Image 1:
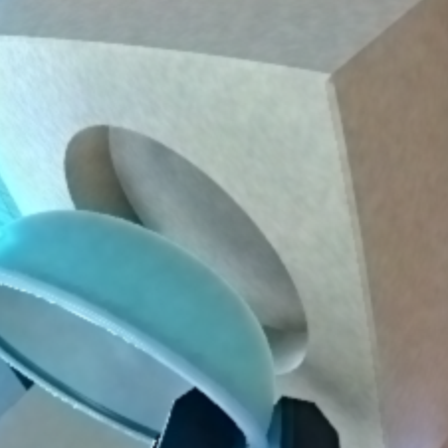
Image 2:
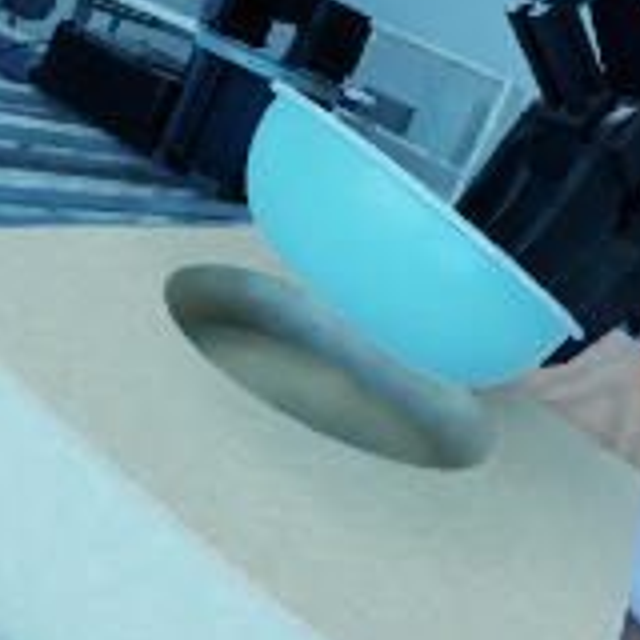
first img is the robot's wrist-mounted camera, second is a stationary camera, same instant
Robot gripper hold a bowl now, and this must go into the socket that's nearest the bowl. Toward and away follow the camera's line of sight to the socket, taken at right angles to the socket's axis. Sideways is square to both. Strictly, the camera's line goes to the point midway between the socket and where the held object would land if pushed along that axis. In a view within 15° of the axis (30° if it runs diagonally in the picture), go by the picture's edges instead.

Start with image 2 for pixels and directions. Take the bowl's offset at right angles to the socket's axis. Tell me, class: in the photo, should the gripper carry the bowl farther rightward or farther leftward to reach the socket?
It should carry it farther rightward.

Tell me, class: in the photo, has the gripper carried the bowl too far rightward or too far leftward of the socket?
It has carried it too far leftward.

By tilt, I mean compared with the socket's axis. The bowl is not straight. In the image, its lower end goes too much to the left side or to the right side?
left

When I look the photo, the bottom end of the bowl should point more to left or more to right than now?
right

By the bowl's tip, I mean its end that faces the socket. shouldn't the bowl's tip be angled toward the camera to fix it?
no

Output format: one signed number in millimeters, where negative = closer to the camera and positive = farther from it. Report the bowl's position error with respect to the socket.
3.1
